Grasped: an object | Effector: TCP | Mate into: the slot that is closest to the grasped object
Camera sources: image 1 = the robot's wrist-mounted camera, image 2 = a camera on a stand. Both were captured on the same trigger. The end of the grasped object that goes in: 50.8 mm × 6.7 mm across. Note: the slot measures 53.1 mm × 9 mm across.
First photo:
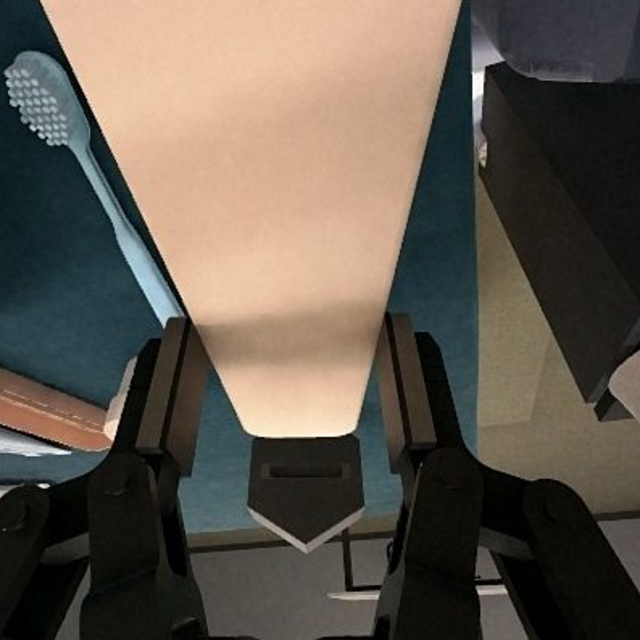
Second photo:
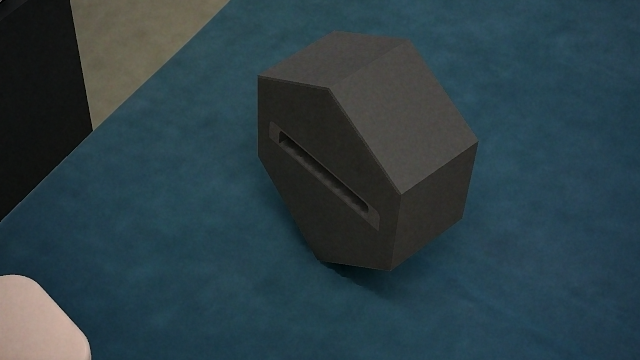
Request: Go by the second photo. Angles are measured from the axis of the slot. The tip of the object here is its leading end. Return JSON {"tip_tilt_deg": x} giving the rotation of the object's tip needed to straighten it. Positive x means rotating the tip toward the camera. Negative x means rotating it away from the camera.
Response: {"tip_tilt_deg": 3}

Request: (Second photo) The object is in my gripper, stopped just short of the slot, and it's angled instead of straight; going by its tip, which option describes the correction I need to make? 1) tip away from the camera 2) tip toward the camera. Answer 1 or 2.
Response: 2

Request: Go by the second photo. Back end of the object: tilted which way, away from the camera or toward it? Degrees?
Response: Toward the camera, 3°

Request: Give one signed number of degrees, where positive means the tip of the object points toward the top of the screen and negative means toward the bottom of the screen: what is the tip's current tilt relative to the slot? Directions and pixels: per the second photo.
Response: -2

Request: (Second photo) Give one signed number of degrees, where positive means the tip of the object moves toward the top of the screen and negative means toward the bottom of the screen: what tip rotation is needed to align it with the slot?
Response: 2

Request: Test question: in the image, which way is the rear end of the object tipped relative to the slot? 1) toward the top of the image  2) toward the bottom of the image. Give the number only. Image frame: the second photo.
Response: 1

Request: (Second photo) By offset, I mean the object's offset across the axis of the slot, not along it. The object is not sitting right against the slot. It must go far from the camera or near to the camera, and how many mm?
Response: Far from the camera, by 14 mm.

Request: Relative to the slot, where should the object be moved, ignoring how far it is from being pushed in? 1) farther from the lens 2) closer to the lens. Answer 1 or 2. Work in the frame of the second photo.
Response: 1

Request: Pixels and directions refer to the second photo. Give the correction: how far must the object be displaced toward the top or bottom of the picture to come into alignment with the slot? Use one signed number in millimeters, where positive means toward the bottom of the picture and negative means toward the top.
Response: +9 mm
